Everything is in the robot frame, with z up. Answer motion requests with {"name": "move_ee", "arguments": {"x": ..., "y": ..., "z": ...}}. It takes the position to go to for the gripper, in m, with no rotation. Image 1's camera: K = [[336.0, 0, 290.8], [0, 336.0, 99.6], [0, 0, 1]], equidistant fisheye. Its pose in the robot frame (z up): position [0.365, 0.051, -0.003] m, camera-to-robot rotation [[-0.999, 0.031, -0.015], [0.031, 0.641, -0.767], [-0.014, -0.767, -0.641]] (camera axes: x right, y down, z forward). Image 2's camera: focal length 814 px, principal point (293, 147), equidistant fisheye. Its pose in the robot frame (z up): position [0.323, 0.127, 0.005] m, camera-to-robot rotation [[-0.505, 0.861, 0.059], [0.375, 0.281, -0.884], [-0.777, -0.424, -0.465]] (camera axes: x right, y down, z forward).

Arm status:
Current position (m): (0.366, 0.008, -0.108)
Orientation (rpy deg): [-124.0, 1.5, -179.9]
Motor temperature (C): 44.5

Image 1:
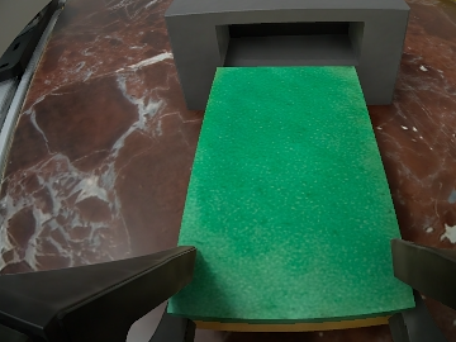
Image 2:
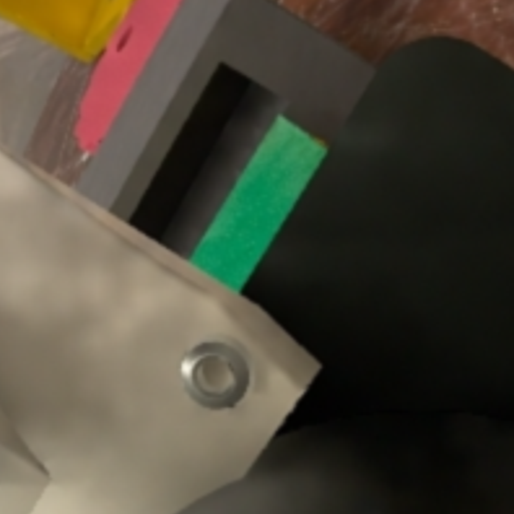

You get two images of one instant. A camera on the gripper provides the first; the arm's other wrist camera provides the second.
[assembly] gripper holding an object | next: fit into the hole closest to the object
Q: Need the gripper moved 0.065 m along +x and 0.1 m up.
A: {"name": "move_ee", "arguments": {"x": 0.431, "y": 0.008, "z": -0.008}}
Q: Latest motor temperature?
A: 44.5 C
